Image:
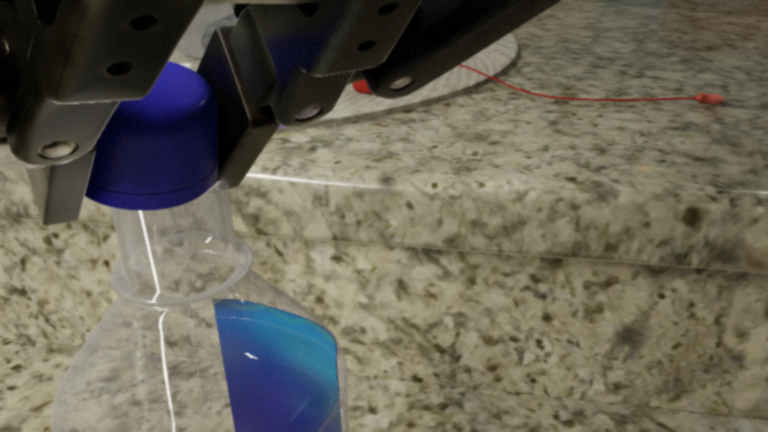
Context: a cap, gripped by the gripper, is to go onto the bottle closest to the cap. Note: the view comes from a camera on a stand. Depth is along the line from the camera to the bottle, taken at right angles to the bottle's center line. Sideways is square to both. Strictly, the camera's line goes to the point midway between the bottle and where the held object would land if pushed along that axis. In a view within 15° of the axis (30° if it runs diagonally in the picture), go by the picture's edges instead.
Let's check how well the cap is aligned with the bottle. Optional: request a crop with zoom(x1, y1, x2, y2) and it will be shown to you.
zoom(20, 40, 270, 290)
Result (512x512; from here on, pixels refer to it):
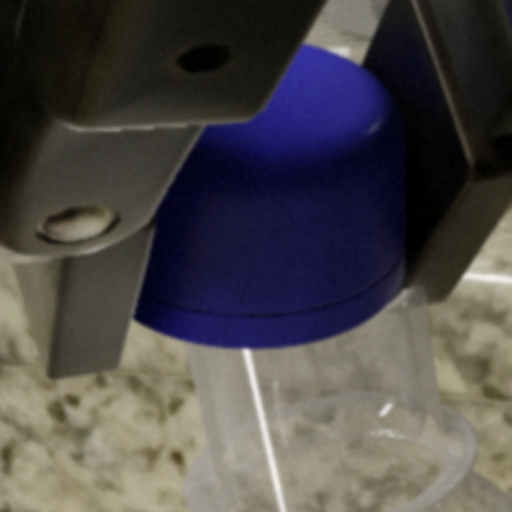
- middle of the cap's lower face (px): (256, 263)
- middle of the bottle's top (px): (302, 292)
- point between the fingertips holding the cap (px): (231, 253)
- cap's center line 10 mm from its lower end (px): (253, 179)
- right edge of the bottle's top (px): (422, 272)
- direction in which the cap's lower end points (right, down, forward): [-0.18, 0.79, 0.59]
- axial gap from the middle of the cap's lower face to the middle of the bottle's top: 4.7 mm
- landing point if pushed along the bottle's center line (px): (264, 304)
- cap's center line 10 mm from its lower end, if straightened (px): (237, 171)

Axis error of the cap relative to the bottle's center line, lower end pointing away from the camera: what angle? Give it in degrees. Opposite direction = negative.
14

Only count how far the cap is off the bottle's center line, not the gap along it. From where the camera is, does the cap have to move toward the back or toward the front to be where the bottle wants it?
back

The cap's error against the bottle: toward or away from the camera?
Toward

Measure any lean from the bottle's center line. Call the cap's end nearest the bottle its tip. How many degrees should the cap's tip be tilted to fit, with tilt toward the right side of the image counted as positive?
8°

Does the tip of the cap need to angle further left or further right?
Further right

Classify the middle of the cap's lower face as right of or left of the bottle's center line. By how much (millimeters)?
4.0 mm left

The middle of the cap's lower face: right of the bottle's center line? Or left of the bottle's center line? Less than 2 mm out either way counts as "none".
left
